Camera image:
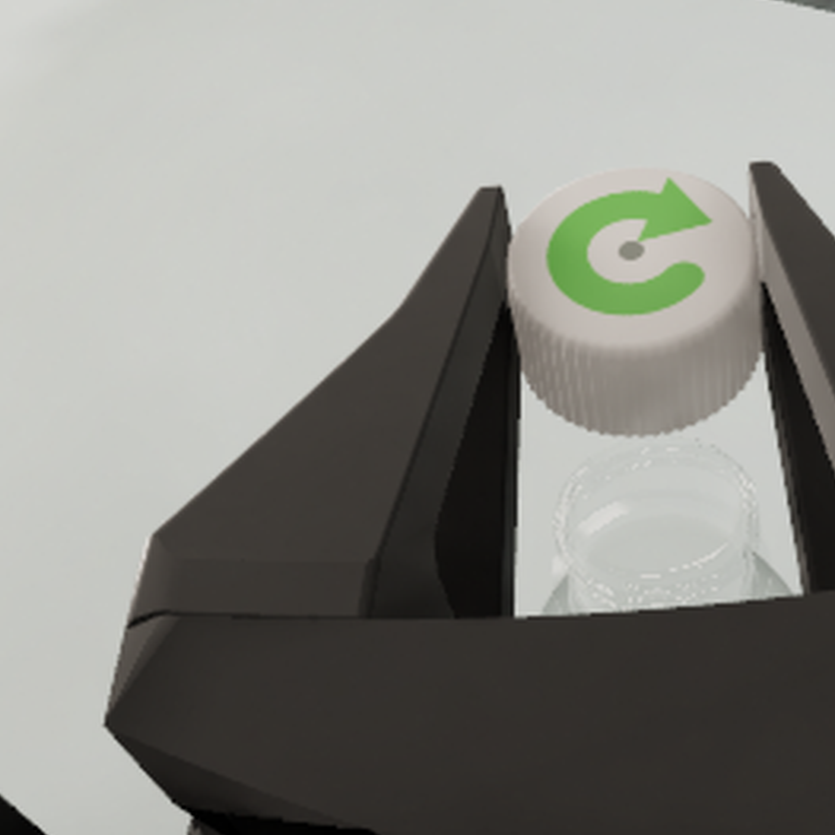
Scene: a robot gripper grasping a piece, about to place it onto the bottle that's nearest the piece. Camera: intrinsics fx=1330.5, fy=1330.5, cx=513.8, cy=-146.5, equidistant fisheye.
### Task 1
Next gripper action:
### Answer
Tilt the piece's top 8.0° away from the viewer, pivoting on its leading end. Shift the piece 3 mm toward the viewer. Then guide it straight on.
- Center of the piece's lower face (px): (640,337)
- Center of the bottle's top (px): (654,502)
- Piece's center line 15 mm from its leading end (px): (632,261)
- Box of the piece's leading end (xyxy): [517, 248, 762, 437]
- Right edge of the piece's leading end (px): (762,323)
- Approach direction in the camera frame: [0.13, 0.92, 0.38]
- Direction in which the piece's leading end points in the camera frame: [0.12, 0.86, 0.50]
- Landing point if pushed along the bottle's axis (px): (654,488)
